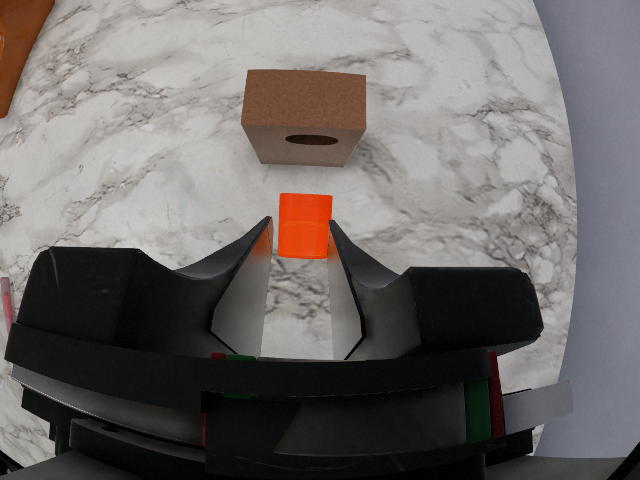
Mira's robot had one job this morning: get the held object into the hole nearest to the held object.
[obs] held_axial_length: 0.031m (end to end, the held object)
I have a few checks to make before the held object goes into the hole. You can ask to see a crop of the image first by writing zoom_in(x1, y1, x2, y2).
zoom_in(220, 120, 400, 300)
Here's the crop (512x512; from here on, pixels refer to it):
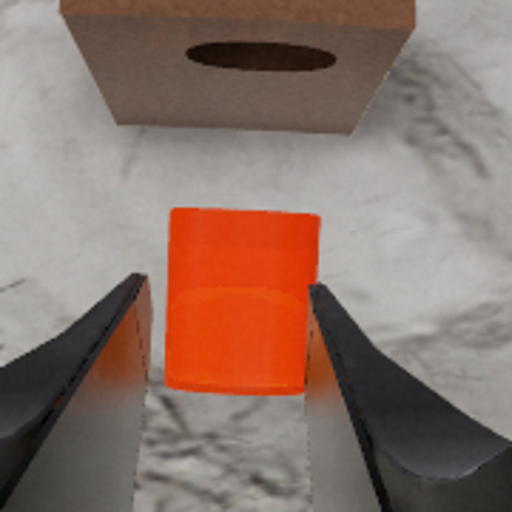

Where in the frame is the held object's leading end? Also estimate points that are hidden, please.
[245, 211]

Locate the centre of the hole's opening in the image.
[261, 57]

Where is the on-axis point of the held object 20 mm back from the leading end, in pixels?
[239, 326]

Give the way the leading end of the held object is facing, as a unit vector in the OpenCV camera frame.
[0.05, -0.99, -0.11]

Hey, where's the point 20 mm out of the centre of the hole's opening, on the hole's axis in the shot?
[256, 162]

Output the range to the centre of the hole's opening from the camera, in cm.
16.0 cm

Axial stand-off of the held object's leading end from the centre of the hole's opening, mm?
29.8 mm

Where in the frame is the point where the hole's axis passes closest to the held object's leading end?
[254, 215]

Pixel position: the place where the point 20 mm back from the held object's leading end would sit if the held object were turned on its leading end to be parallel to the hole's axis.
[240, 327]

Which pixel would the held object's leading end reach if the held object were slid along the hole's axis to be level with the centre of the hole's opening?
[252, 48]

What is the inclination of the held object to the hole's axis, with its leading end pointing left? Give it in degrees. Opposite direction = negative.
0

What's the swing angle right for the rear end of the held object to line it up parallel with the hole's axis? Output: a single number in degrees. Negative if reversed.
0

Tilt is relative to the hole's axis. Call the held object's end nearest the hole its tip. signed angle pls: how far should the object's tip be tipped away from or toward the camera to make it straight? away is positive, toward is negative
+6°

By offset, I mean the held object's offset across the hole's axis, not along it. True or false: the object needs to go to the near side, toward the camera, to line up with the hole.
False

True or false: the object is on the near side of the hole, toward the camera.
True

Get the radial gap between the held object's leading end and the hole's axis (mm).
4.7 mm
